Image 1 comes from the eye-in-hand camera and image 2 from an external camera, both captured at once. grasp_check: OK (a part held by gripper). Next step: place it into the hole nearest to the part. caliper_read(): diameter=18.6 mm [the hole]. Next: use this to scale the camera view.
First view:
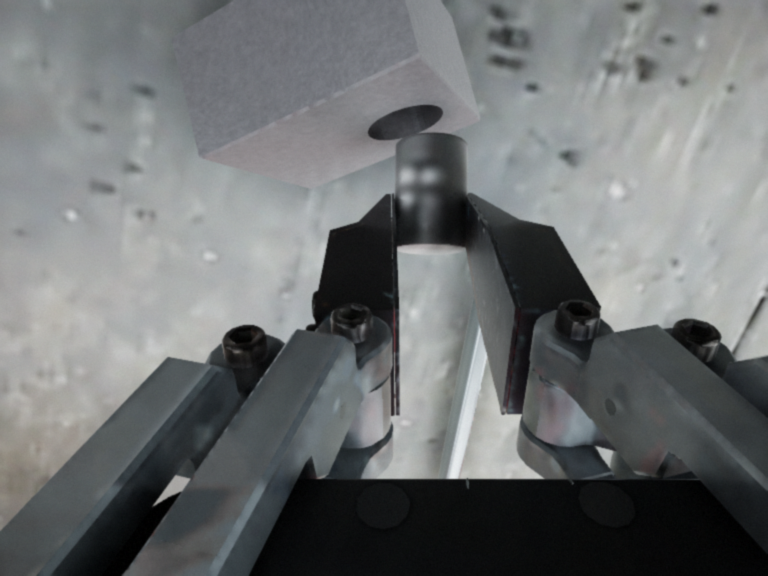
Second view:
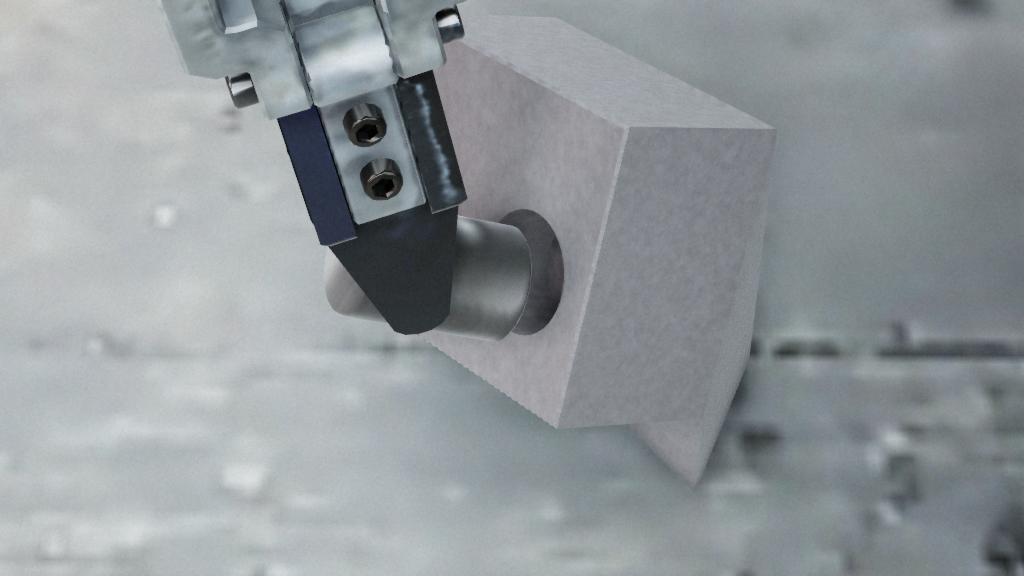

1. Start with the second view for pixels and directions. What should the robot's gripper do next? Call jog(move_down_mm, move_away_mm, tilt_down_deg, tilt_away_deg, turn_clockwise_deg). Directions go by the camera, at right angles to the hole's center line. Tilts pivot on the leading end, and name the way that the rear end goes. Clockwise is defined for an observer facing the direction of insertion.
jog(-1.7, 4.7, 10, -12, 0)
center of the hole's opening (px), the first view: (405, 123)
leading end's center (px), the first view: (431, 144)
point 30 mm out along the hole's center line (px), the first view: (437, 242)
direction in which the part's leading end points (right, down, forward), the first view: [0.02, -1.00, 0.07]
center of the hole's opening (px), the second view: (523, 272)
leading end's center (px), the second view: (505, 284)
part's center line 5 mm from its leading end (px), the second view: (474, 278)
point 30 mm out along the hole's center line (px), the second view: (358, 276)
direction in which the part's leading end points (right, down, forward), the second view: [0.88, 0.16, 0.45]
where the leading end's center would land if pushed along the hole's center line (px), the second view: (543, 283)
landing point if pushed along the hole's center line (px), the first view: (423, 115)
